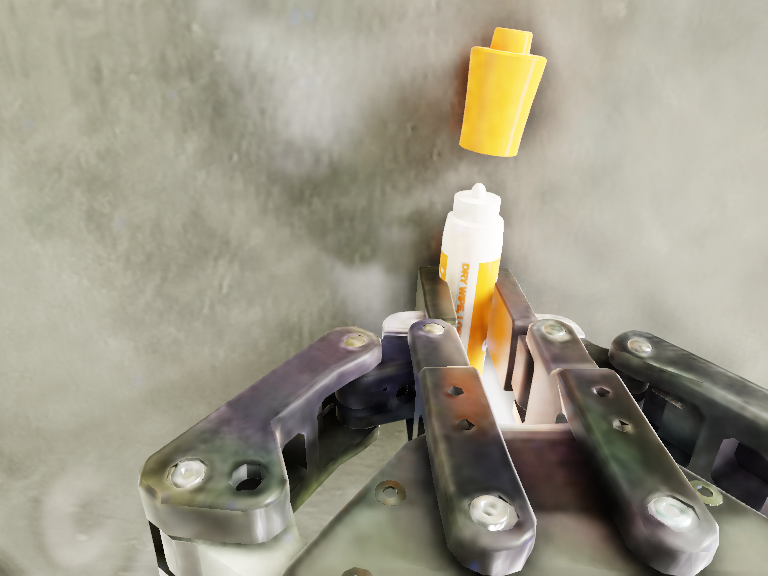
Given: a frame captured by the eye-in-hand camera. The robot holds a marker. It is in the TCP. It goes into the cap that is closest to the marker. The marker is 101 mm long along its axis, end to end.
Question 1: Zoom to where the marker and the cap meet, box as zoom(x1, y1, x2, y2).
zoom(340, 110, 600, 370)
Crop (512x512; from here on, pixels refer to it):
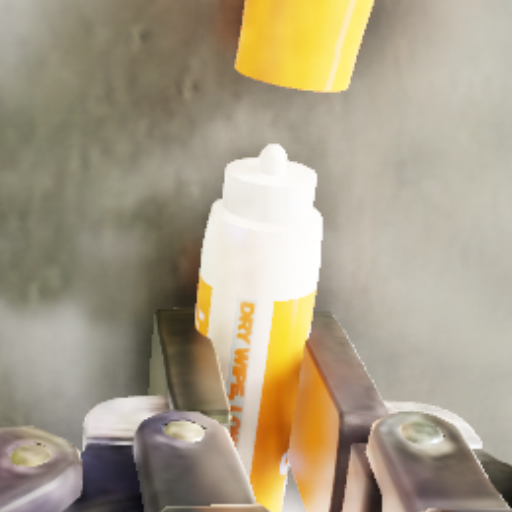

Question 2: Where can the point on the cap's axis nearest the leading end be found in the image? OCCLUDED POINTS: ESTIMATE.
x=276, y=144

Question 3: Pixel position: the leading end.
x=274, y=144

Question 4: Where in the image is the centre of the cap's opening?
x=291, y=76

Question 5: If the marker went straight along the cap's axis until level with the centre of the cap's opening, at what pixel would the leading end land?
x=289, y=76

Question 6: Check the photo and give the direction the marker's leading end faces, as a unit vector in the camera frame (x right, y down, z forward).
[0.04, -0.88, -0.47]

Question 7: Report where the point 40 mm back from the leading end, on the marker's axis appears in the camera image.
x=242, y=393

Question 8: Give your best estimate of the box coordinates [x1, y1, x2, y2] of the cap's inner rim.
[240, 63, 342, 90]

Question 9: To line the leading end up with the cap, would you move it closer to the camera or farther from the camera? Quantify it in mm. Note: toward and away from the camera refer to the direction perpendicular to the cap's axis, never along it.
Farther, 0.4 mm

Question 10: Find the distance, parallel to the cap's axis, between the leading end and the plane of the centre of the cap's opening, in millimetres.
9.4 mm

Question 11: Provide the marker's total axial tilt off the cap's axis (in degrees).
5°
